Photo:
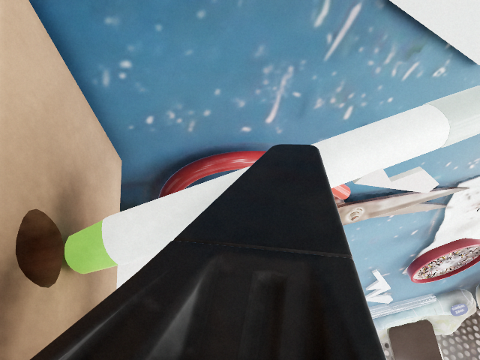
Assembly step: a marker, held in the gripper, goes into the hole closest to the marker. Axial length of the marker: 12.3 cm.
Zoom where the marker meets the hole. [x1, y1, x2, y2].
[0, 90, 270, 360]
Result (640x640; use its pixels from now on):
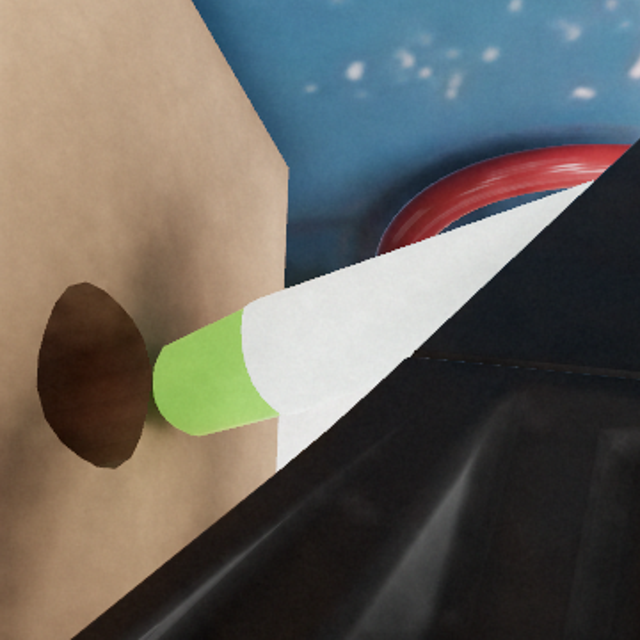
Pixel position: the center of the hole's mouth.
(100, 374)
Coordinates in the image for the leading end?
(175, 392)
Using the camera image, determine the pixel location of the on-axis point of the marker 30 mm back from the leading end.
(455, 291)
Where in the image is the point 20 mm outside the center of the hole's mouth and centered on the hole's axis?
(320, 325)
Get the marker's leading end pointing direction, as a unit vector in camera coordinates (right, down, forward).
[-0.94, 0.34, -0.07]
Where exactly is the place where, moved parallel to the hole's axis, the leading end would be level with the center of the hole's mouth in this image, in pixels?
(154, 397)
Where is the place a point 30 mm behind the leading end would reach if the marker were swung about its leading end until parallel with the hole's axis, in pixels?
(465, 328)
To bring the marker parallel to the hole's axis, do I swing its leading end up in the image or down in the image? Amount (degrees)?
Up, 8°
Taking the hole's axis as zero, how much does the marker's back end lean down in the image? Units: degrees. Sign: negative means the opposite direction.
-8
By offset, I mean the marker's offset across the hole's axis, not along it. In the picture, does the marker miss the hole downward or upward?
It misses downward in the picture.
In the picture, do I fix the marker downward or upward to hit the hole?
Fix it upward in the picture.
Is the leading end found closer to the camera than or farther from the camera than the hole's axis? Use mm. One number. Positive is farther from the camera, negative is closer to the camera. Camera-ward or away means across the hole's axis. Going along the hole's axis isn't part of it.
+8
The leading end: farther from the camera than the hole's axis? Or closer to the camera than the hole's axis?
Farther
